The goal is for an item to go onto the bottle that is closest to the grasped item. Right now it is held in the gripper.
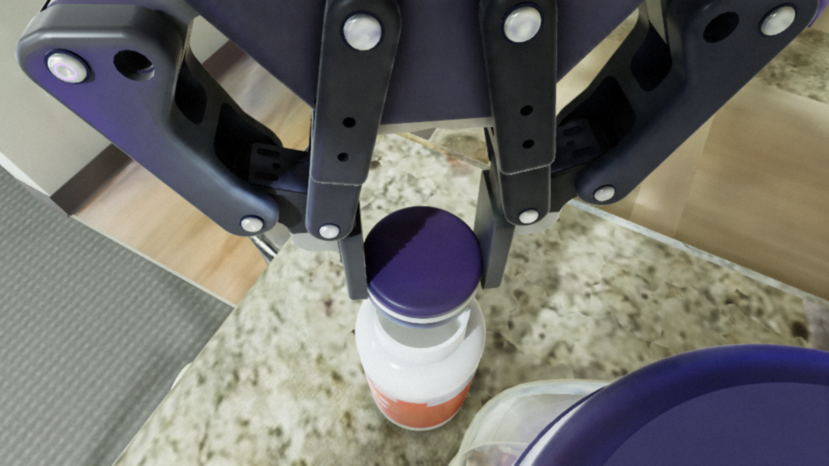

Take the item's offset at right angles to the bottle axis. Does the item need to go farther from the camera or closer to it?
Closer to the camera, by 10 mm.
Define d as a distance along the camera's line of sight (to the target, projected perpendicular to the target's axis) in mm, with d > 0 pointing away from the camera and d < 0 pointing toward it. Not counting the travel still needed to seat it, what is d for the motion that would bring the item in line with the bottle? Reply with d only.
-10
